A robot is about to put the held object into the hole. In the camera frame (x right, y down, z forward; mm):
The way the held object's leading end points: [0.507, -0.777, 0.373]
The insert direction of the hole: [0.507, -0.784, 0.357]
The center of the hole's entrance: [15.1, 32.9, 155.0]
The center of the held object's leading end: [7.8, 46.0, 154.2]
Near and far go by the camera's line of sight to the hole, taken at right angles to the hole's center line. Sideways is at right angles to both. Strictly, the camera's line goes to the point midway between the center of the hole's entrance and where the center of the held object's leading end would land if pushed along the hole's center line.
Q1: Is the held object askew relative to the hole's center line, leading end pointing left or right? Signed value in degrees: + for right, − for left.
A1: 0
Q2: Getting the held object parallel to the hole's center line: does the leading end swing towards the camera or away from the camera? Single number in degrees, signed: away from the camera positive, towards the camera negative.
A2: -1
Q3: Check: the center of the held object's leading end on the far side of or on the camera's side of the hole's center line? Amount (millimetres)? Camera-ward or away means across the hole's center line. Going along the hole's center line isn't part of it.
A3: far side, 5 mm
